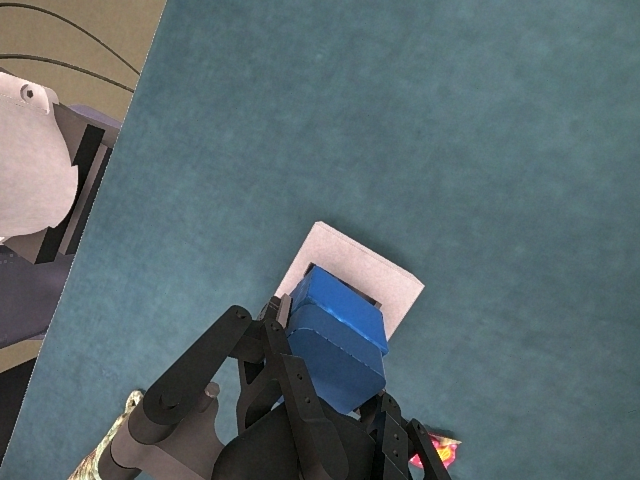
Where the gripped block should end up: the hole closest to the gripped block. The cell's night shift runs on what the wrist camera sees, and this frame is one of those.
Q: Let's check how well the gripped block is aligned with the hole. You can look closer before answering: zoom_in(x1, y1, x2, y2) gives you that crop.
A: zoom_in(200, 170, 470, 440)
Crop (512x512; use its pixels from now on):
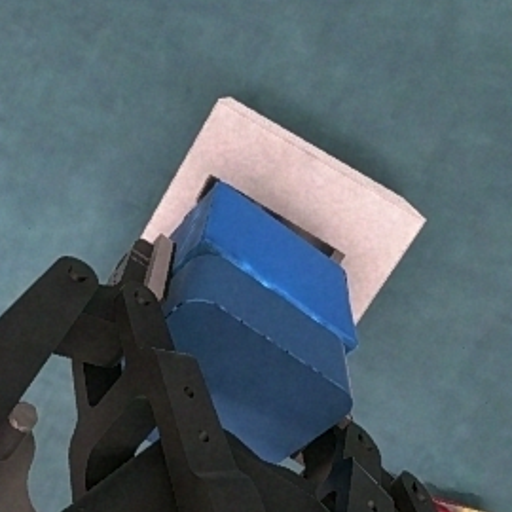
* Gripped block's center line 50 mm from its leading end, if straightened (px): [215, 341]
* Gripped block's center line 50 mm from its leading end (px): [220, 382]
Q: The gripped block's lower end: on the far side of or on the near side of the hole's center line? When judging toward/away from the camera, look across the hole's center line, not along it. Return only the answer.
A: Near side
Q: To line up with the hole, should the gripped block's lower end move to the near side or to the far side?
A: Far side
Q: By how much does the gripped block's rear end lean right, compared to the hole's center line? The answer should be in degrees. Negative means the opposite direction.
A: 6
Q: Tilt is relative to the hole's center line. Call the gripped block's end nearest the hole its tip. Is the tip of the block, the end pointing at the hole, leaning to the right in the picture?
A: No
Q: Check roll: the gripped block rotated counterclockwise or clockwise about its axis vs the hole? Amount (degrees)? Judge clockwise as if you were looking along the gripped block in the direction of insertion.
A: Clockwise, 9 degrees
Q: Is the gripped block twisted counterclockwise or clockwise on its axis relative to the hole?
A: Clockwise
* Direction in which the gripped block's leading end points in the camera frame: [0.10, -0.38, 0.92]
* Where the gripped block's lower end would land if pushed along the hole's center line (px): [238, 259]
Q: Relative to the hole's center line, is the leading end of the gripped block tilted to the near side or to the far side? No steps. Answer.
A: Near side
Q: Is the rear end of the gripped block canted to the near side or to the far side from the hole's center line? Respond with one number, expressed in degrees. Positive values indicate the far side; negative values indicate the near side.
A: 16
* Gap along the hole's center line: 16 mm
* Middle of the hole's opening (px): [238, 277]
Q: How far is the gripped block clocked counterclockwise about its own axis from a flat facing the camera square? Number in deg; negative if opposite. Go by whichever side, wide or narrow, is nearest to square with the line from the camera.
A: -31
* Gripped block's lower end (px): [234, 273]
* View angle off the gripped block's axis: 40 degrees
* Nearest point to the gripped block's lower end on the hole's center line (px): [234, 292]
